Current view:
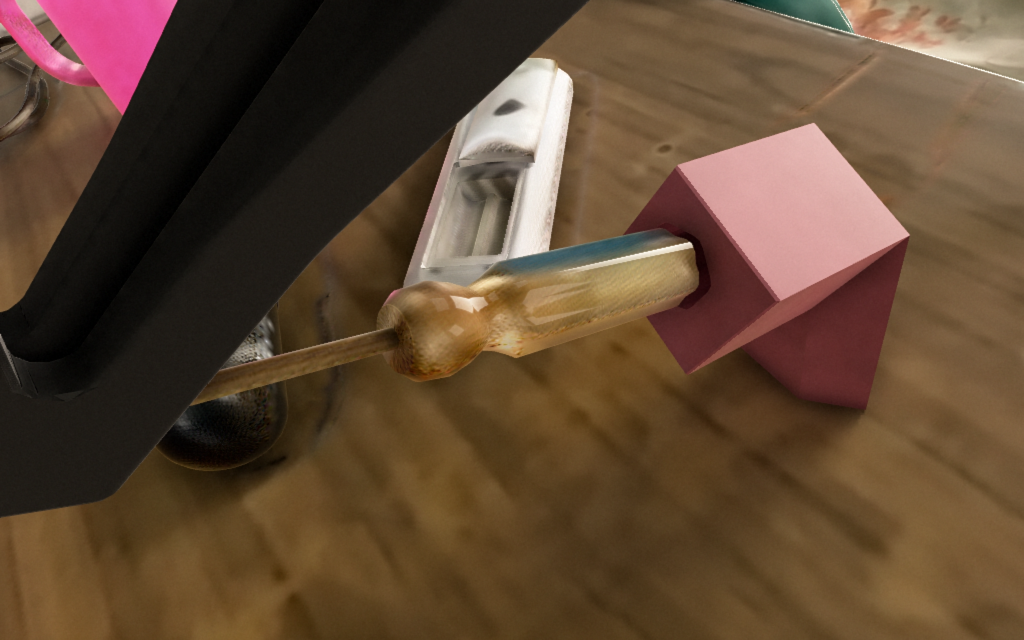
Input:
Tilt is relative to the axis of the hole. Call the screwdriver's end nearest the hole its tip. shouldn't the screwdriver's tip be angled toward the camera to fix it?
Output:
yes
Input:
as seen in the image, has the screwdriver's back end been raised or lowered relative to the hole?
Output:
it's been raised.
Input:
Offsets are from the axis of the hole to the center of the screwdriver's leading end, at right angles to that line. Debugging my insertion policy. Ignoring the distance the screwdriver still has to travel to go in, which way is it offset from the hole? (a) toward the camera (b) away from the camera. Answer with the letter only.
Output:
a
